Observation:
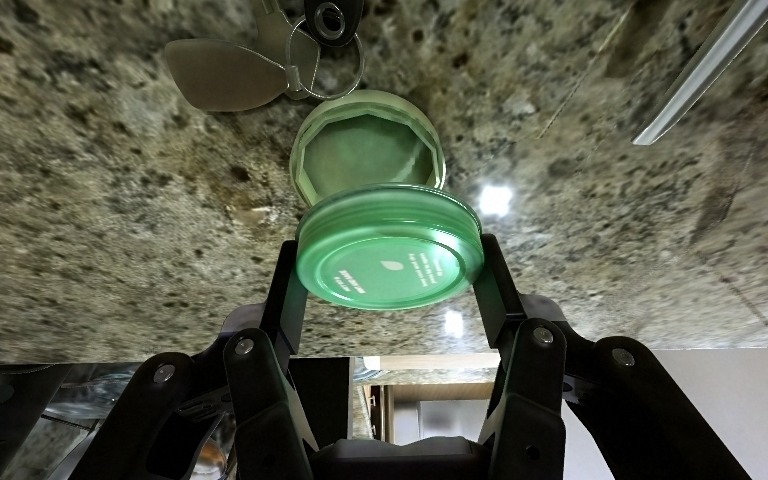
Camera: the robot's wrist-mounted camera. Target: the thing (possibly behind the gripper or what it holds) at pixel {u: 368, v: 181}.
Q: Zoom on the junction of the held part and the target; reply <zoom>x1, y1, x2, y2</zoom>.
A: <zoom>220, 50, 510, 340</zoom>
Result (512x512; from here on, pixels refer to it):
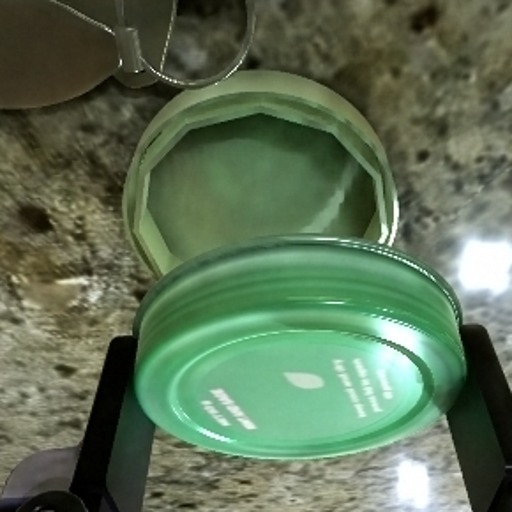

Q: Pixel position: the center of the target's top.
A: (262, 232)

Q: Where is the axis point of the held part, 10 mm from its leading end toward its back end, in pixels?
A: (299, 384)

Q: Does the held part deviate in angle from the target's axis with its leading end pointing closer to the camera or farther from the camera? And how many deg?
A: Closer, 9 degrees

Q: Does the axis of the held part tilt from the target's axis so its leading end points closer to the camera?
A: Yes

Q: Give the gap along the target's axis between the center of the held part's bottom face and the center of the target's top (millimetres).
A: 27.7 mm

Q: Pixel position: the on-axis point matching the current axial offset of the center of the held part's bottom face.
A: (260, 311)

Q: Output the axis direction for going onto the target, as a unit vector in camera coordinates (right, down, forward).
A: [-0.02, -0.74, 0.68]

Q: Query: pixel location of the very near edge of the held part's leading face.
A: (303, 230)

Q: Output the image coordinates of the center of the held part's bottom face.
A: (297, 345)

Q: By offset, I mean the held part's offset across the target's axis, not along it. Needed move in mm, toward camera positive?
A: 11.0 mm

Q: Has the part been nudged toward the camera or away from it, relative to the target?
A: Away from it

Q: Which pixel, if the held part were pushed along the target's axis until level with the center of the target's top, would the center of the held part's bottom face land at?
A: (294, 266)

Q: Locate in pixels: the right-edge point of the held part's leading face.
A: (455, 341)

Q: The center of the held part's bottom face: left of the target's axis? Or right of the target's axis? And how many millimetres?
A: Right, 8.2 mm

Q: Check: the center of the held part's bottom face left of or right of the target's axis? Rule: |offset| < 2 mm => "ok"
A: Right

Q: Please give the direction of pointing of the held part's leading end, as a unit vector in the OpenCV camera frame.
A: [-0.03, -0.83, 0.56]
